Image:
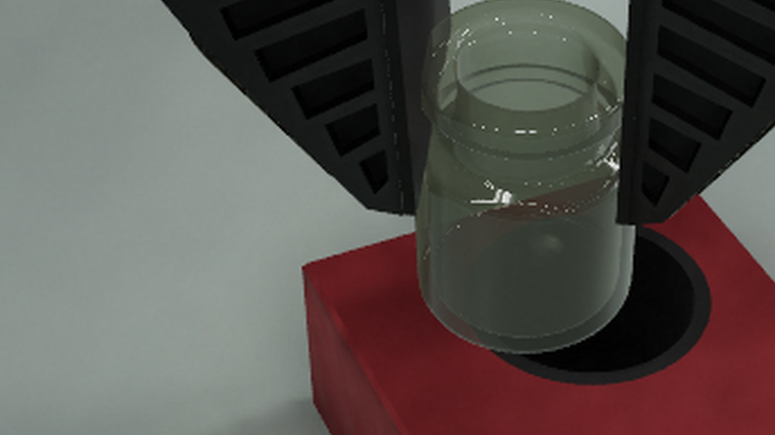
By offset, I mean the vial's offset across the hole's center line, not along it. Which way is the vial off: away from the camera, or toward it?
toward

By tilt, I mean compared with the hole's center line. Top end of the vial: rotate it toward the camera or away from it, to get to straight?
Away

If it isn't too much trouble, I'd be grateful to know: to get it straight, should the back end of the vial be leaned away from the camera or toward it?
Away

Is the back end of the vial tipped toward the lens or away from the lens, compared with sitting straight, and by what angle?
Toward the lens, 5°

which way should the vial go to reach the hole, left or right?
right

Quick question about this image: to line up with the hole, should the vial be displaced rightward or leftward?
It should be displaced rightward.
